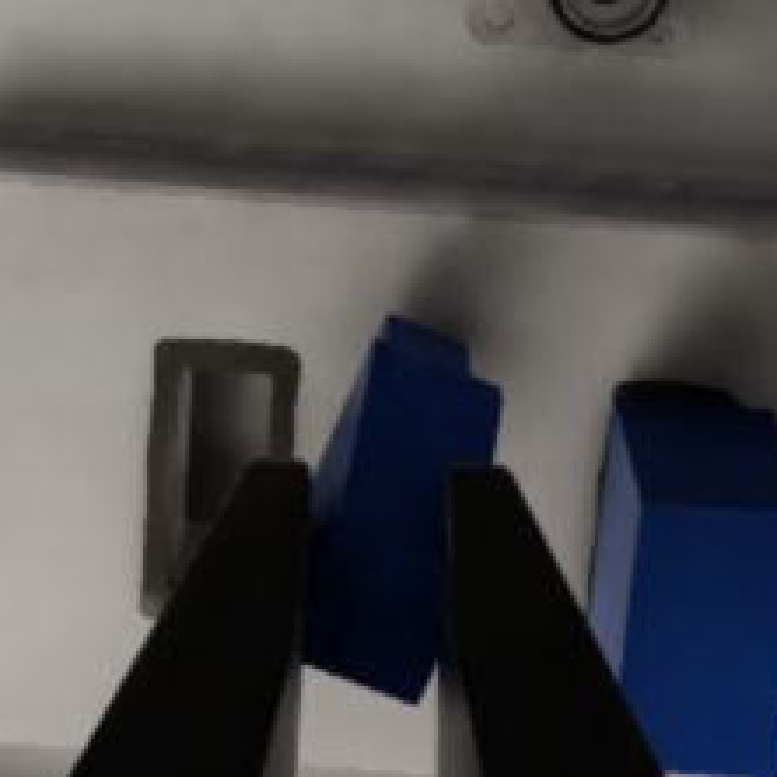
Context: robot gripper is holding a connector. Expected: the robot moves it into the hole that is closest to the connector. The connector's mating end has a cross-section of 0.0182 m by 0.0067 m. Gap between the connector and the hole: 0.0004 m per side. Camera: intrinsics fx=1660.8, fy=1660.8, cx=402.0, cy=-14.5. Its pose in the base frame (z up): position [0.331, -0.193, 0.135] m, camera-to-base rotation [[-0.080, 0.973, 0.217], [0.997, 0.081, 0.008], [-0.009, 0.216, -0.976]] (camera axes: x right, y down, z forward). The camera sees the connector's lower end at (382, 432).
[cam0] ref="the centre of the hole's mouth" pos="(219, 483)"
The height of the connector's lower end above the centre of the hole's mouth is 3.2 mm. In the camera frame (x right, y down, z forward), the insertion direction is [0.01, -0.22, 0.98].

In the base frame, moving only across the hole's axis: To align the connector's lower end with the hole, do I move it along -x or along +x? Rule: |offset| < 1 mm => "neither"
+x

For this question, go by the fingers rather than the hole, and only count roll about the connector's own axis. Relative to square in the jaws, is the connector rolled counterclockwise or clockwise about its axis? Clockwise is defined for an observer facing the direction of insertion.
Clockwise

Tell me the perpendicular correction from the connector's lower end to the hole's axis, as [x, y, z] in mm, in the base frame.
[7.2, -12.5, 0.0]

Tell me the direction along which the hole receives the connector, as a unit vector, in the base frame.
[0.00, 0.00, -1.00]

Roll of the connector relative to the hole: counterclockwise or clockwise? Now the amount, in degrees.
18 degrees clockwise

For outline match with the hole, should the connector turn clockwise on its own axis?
No

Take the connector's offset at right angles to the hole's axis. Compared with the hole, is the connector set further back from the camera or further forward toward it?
Further forward

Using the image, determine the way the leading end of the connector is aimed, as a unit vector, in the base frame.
[0.05, -0.01, -1.00]

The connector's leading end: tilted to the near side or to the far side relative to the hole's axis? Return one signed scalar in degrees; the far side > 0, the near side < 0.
3

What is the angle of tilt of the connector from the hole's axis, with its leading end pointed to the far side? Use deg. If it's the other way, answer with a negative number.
3
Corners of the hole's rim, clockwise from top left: (178, 367), (274, 374), (258, 596), (166, 589)
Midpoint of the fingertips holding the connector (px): (361, 509)
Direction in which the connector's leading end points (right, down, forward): [0.00, -0.17, 0.99]
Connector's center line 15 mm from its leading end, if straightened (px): (377, 538)
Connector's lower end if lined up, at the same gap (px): (214, 504)
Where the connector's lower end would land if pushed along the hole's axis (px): (383, 413)
